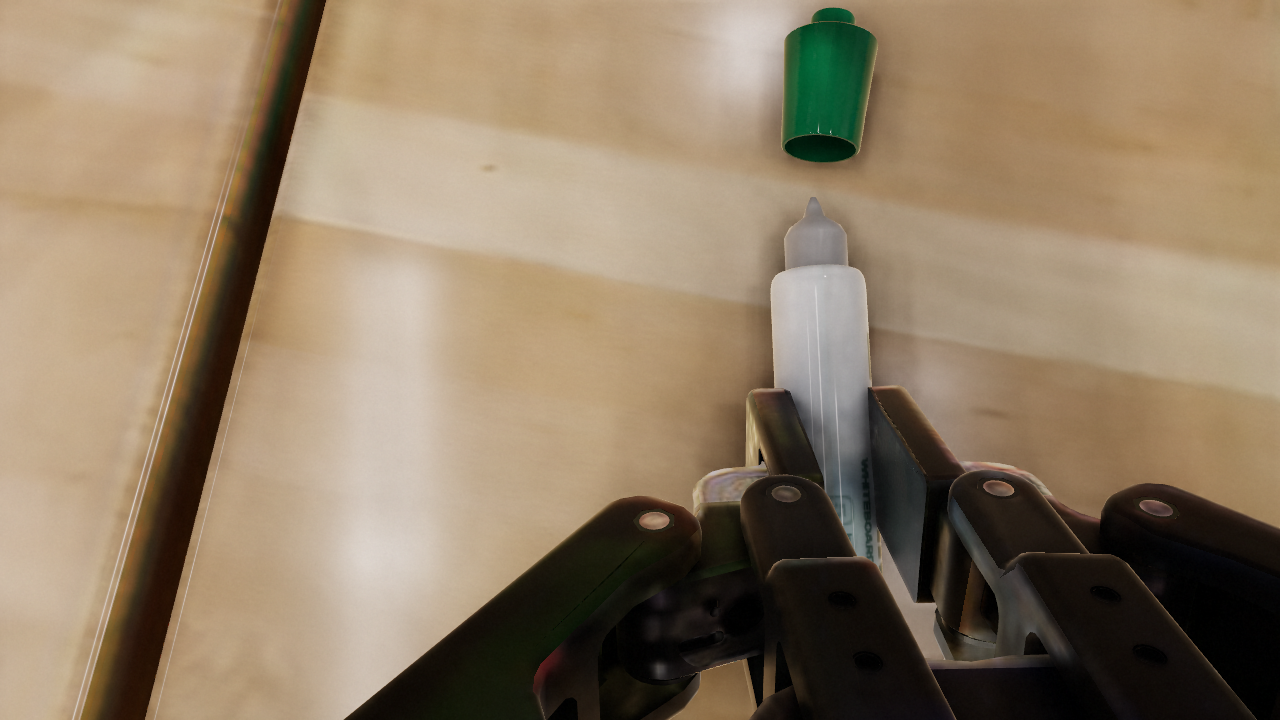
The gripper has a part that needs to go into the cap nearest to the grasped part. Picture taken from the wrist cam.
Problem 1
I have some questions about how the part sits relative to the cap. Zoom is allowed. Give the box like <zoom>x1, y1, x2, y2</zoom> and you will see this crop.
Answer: <zoom>610, 60, 1030, 480</zoom>
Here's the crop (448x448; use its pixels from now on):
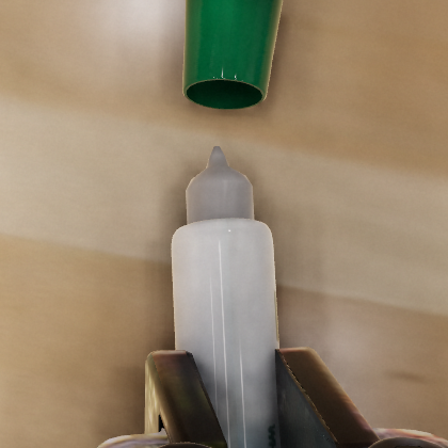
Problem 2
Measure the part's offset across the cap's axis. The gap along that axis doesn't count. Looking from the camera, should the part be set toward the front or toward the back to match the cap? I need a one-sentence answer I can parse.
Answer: It should be set toward the back.
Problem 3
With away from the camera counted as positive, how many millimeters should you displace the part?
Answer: 1.7 mm
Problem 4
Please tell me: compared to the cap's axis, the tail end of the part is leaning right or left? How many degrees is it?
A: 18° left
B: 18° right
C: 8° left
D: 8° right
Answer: D
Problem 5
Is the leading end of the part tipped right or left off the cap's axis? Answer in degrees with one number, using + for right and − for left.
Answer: -8
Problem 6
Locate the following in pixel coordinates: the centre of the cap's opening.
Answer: (223, 94)
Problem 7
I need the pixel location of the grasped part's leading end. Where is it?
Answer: (216, 146)
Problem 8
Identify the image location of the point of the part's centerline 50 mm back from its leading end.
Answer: (230, 427)
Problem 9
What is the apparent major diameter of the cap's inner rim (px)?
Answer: 76 px
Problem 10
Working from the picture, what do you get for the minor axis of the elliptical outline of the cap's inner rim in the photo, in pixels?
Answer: 29 px
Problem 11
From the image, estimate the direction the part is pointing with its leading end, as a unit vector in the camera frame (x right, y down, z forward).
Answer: [-0.02, -0.99, 0.15]
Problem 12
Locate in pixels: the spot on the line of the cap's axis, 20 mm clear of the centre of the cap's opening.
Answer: (213, 200)
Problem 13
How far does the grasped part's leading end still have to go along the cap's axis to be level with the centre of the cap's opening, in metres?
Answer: 0.0105 m
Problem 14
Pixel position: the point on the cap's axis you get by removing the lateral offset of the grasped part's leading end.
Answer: (218, 150)
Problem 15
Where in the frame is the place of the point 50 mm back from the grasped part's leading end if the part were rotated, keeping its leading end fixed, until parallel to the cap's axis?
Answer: (187, 425)
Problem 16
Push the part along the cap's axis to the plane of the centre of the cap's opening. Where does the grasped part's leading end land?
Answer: (222, 91)
